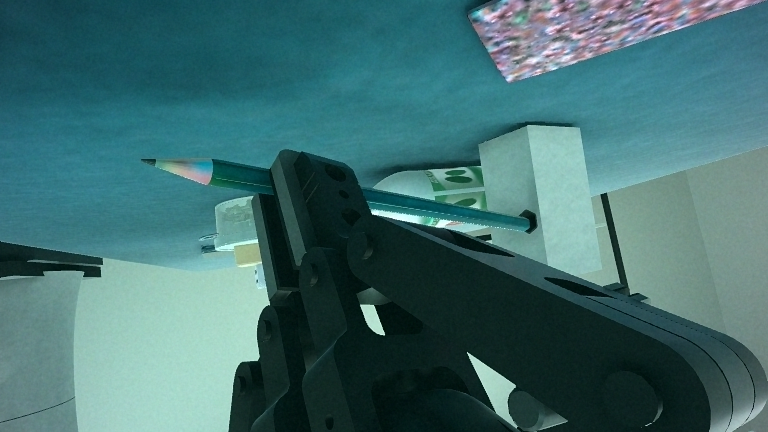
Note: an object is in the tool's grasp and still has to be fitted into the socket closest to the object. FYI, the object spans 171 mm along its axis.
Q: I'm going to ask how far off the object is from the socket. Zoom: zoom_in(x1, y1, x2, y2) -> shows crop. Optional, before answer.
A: zoom_in(470, 180, 570, 280)
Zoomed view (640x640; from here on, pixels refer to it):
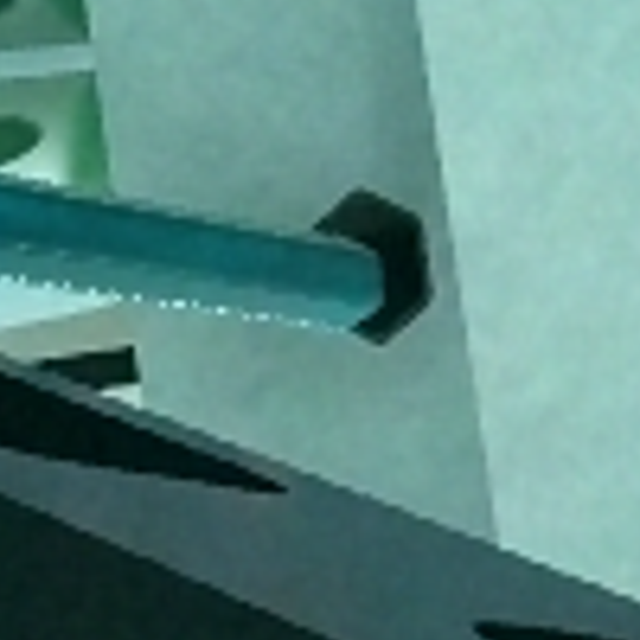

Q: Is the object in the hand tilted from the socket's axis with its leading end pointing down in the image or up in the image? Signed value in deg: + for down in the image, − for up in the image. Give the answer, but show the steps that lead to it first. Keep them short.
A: Leading end at [345, 284]
30 mm back along its center line: [122, 247]
If it were straight, that would be at [61, 319]
The difference has a component of 63.2 px up in the image
At about 13.98 px/mm, that's 63.2 / 13.98 = 4.5 mm
Its tail end leans asin(4.5 / 30) = 9° that way, so its leading end points down in the image
=> +9

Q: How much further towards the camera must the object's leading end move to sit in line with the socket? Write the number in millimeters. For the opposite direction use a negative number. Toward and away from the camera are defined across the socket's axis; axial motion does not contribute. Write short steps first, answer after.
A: Leading end at [345, 284], socket at [368, 266]
Gap along the axis ≈ 5.5 mm
Pushed straight in, it lands at [393, 278]
Its miss has a component of 23.0 px closer to the camera
Scale that way ≈ 10.1 px/mm
Offset = 23.0 / 10.1 = 2.3 mm
=> -2.3

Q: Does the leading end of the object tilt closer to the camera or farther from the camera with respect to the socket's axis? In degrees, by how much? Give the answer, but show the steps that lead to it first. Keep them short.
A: Leading end at [345, 284]
30 mm back along its center line: [122, 247]
If it were straight, that would be at [61, 319]
The difference has a component of 59.9 px closer to the camera
At about 9.95 px/mm, that's 59.9 / 9.95 = 6.0 mm
Its tail end leans asin(6.0 / 30) = 12° that way, so its leading end points farther from the camera
=> 12 deg farther
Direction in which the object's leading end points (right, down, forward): [0.74, 0.10, 0.66]
